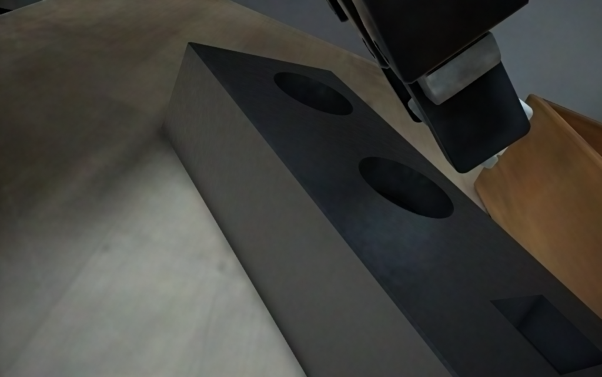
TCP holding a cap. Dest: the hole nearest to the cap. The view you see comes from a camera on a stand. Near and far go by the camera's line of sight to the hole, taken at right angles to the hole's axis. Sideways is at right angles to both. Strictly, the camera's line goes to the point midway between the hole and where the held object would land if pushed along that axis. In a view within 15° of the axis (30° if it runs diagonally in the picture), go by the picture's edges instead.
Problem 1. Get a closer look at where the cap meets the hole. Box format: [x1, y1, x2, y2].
[330, 90, 560, 320]
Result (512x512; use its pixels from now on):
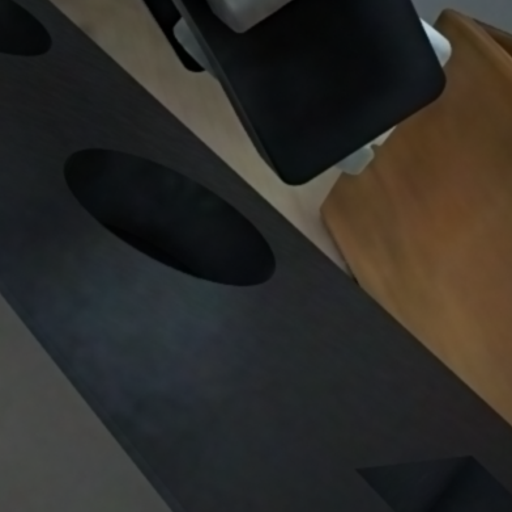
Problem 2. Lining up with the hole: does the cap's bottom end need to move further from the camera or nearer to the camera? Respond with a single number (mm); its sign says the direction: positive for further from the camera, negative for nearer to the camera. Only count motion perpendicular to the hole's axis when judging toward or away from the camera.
-3.5
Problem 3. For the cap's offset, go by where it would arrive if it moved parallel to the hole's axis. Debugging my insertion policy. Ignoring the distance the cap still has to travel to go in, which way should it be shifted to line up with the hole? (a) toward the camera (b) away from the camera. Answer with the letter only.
a
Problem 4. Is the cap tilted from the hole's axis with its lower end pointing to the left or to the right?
Left
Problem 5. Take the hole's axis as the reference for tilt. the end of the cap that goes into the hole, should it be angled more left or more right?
right
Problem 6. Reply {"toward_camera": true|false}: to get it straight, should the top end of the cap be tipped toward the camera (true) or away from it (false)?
{"toward_camera": true}
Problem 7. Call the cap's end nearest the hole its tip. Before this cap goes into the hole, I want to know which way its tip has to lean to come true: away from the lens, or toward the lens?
Away from the lens
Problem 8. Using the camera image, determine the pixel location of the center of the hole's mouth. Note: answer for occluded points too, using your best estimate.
(169, 213)
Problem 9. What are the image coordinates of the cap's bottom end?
(264, 100)
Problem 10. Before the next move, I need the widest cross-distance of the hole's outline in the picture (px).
237
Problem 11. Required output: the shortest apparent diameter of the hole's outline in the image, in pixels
88
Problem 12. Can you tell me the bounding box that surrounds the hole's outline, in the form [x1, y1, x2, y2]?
[64, 148, 275, 286]
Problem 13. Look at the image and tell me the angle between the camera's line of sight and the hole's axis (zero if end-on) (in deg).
68
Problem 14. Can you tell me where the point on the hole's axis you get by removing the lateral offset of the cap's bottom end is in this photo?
(236, 94)
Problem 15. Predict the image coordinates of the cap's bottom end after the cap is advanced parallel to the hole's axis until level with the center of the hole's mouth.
(197, 217)
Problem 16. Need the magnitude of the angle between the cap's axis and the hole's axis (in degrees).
13
